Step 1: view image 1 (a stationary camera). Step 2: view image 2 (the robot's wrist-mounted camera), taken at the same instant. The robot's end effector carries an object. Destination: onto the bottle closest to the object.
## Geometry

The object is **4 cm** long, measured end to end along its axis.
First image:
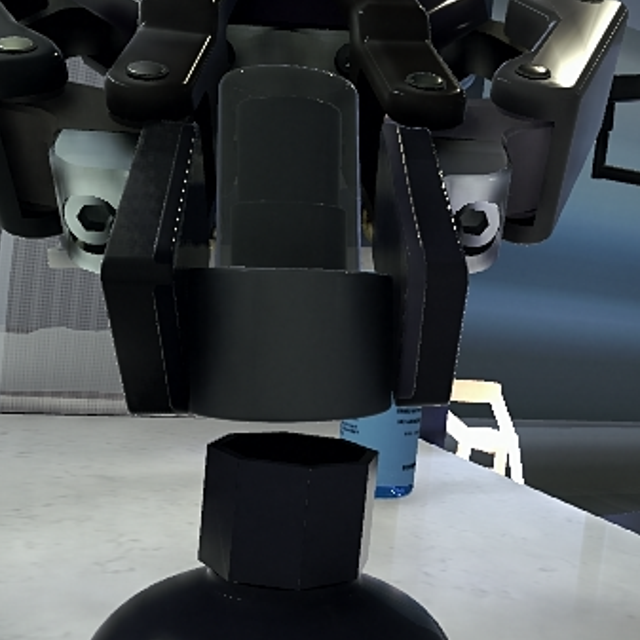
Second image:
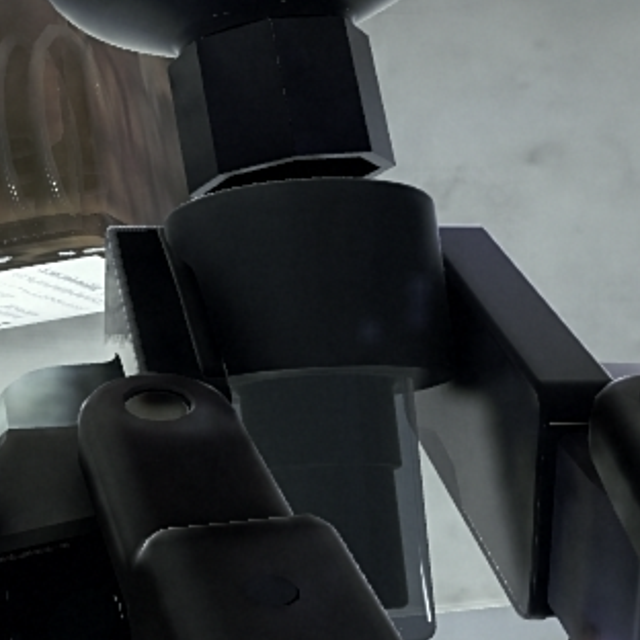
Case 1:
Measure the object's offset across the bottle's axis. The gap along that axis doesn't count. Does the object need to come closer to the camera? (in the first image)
Yes.

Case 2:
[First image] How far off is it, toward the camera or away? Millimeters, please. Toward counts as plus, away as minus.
-5 mm

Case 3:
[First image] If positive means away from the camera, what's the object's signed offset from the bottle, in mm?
+5 mm

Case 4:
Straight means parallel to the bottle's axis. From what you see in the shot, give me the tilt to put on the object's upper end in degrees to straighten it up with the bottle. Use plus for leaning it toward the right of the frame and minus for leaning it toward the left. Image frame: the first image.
5°

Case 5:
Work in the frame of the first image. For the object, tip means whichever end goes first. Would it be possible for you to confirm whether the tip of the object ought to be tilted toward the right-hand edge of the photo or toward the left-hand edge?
It ought to be tilted toward the left-hand edge.

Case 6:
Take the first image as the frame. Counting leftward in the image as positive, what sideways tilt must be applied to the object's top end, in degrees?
-5°

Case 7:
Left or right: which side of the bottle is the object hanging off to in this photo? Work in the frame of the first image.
left

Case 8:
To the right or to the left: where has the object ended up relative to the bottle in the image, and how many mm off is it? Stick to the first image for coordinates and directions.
To the left, 1 mm

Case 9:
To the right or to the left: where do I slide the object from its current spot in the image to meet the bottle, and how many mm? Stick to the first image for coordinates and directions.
To the right, 1 mm
